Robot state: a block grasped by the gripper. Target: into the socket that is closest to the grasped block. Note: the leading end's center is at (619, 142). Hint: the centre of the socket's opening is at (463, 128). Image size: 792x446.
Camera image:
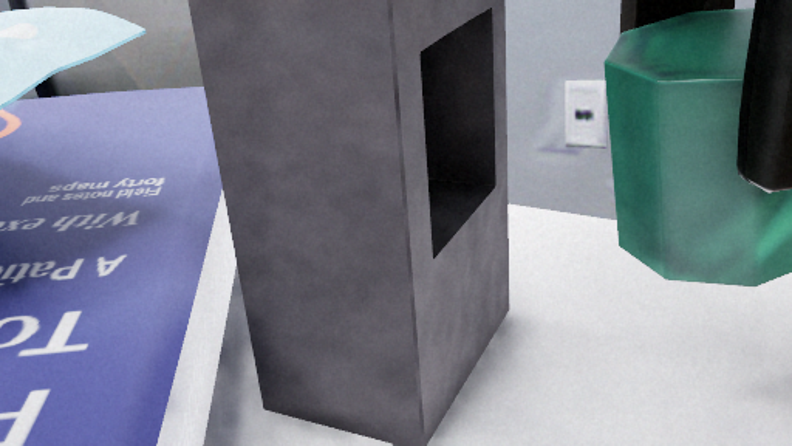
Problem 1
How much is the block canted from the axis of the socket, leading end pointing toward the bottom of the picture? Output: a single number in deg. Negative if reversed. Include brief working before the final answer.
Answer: Leading end at (619, 142)
20 mm back along its center line: (727, 142)
If it were straight, that would be at (726, 151)
The difference has a component of 8.5 px toward the top of the picture
At about 5.33 px/mm, that's 8.5 / 5.33 = 1.6 mm
Its rear end leans asin(1.6 / 20) = 5° that way, so its leading end points toward the bottom of the picture
Answer: 5
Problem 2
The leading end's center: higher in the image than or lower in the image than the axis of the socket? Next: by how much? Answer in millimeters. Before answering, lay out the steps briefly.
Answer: Leading end at (619, 142), socket at (463, 128)
Gap along the axis ≈ 32.2 mm
Pushed straight in, it lands at (468, 130)
Its miss has a component of 1.0 px toward the bottom of the picture
Scale that way ≈ 4.68 px/mm
Offset = 1.0 / 4.68 = 0.2 mm
Answer: Lower, 0.2 mm
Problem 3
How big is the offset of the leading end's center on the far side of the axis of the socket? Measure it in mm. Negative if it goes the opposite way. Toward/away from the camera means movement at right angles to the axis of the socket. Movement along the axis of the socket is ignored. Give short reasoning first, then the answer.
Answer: Leading end at (619, 142), socket at (463, 128)
Gap along the axis ≈ 32.2 mm
Pushed straight in, it lands at (468, 130)
Its miss has a component of 5.2 px further from the camera
Scale that way ≈ 1.61 px/mm
Offset = 5.2 / 1.61 = 3.2 mm
Answer: 3.2
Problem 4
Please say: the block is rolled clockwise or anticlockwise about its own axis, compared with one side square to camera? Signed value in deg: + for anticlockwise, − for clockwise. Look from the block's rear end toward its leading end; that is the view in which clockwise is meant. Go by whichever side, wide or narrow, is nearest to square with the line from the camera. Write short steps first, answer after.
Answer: Across its leading end, its midline runs from (612, 45) to (625, 228)
Square to the camera, that would run from (622, 39) to (616, 242)
So it's rolled about 26° anticlockwise
Answer: 26
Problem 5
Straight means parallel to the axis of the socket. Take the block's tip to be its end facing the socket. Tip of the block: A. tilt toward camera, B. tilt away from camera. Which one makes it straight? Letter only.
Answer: A
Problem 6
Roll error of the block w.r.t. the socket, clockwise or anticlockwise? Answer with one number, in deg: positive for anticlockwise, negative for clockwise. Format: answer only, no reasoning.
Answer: 6
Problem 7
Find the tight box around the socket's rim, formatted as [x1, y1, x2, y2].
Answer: [419, 6, 496, 261]
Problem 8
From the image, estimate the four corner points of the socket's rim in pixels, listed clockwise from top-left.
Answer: (419, 51), (492, 6), (496, 186), (432, 261)
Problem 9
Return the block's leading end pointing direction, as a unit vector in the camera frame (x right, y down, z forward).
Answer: [-0.88, -0.05, 0.47]
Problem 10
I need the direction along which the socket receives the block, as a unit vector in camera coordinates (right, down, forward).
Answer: [-0.90, -0.12, 0.41]
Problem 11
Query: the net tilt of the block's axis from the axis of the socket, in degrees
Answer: 5°
